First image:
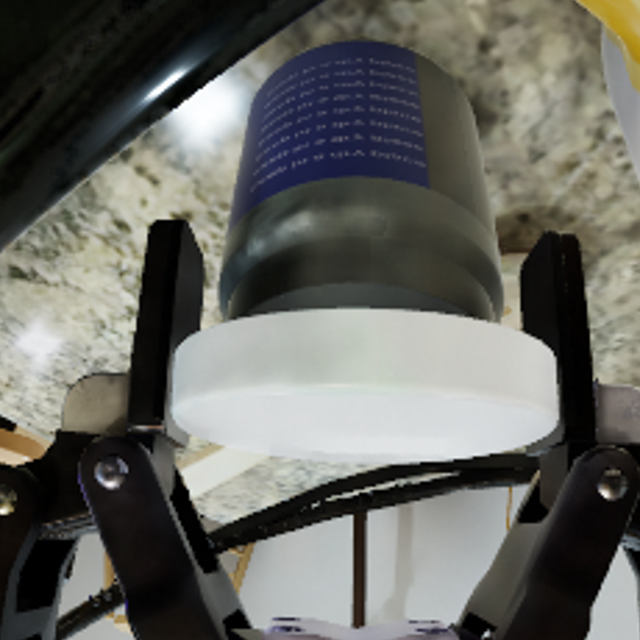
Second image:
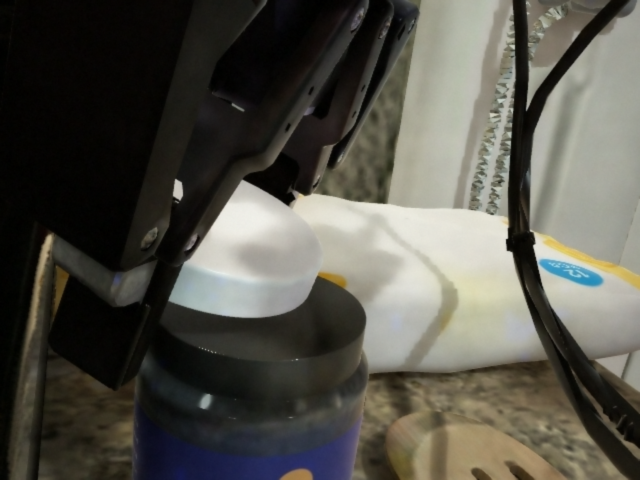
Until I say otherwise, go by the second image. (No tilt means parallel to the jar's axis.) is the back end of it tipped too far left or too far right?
right
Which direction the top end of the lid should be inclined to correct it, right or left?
It should be inclined to the left.
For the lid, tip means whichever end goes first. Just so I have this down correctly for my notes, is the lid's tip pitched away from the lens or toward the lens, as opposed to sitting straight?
Away
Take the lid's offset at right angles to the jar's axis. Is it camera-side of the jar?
No.
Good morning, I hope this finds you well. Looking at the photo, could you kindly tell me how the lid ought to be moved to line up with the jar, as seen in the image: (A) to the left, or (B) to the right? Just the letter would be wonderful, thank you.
B
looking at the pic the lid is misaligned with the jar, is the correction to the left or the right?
to the right
